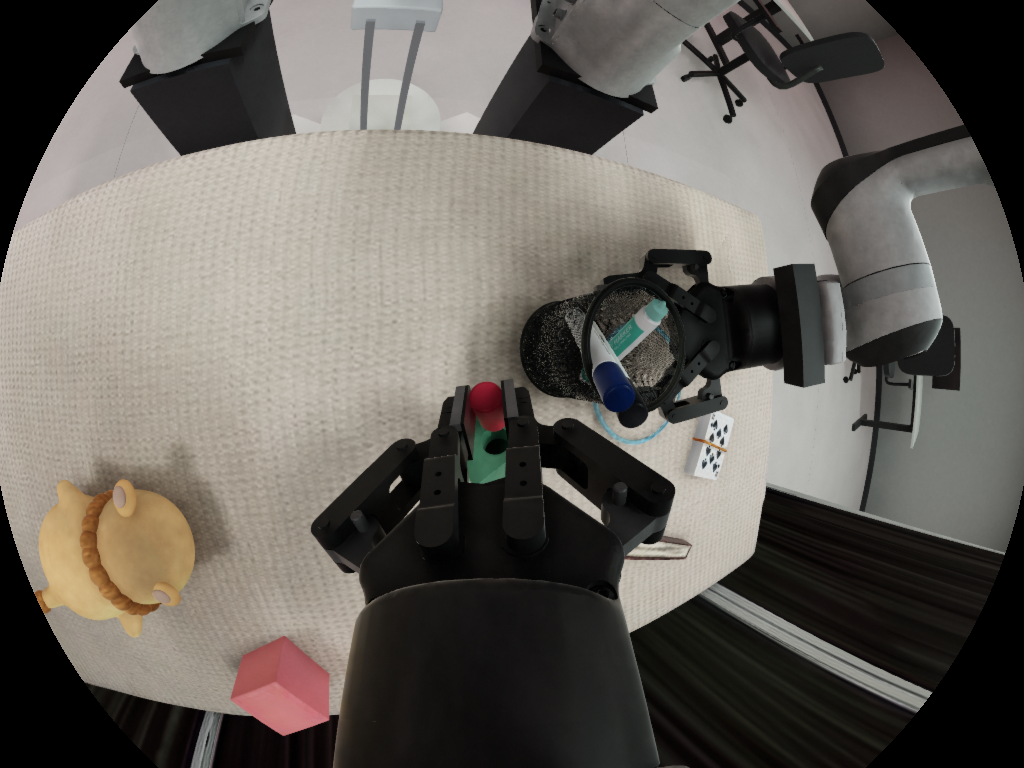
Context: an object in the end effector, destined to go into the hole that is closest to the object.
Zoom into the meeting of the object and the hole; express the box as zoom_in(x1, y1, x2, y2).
zoom_in(450, 390, 560, 500)
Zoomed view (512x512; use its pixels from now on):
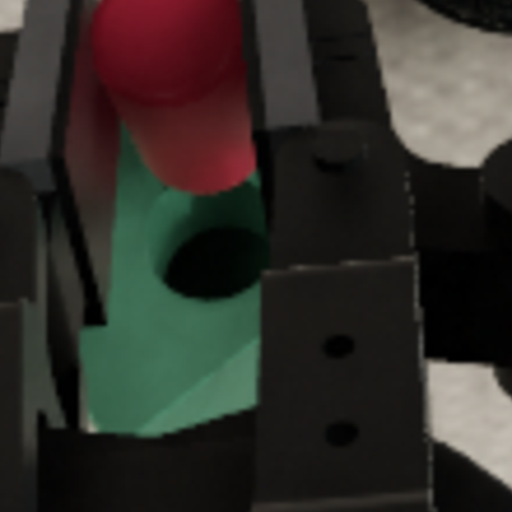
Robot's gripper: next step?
Tilt the object's back end 3° to the right and 4° away from the viewer, pivoting on its leading end. Move the object 2.9 mm to the left and 8.7 mm toward the viewer. Then guide it straight in.
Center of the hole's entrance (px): (211, 235)
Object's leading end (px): (205, 132)
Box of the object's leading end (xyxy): [139, 69, 272, 197]
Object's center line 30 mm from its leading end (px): (170, 43)
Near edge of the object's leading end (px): (223, 194)
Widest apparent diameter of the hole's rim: 138 px
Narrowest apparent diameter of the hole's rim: 127 px
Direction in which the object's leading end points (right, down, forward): [0.09, 0.42, 0.90]
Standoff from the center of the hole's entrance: 13.4 mm
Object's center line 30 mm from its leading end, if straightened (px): (177, 24)
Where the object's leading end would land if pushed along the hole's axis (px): (215, 172)
